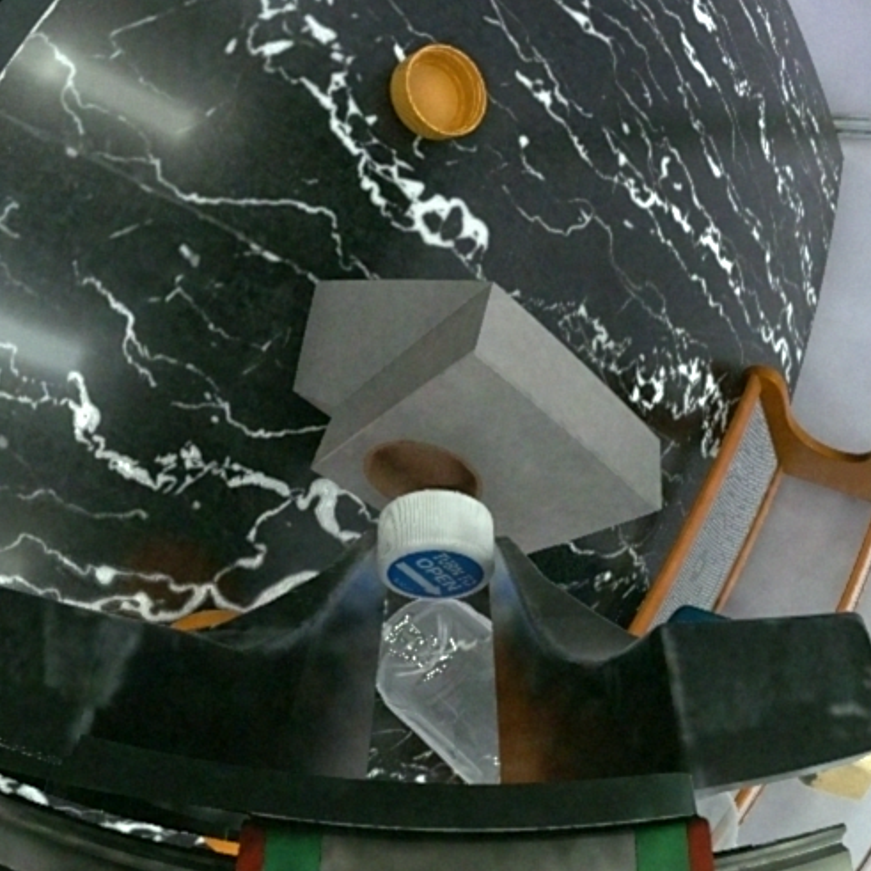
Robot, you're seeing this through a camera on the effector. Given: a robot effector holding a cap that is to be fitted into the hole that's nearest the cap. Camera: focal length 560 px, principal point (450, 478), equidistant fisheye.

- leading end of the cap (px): (435, 524)
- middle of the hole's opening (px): (422, 480)
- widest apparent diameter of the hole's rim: 113 px
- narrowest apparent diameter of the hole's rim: 62 px
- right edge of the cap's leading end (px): (490, 529)
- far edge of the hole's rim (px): (415, 507)
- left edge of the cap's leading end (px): (378, 518)
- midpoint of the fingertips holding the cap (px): (435, 524)
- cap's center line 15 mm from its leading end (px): (435, 573)
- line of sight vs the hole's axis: 57 degrees
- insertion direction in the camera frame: [0.20, -0.81, 0.56]
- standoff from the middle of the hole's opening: 11.8 mm
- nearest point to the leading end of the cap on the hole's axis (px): (412, 516)
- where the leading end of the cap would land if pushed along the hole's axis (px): (444, 488)

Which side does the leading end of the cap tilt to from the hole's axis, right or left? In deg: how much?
left, 11 degrees

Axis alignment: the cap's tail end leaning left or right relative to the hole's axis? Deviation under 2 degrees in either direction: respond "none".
right

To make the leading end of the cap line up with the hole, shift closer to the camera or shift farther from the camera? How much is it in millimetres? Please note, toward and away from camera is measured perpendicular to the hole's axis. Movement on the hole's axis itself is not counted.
closer, 1.1 mm

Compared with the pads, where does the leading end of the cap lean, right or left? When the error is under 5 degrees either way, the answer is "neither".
neither

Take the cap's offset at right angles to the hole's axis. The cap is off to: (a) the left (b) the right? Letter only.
b

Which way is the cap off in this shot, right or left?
It's off to the right.

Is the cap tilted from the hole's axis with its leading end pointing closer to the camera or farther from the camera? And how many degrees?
farther, 7 degrees

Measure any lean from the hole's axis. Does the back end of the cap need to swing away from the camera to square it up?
Yes
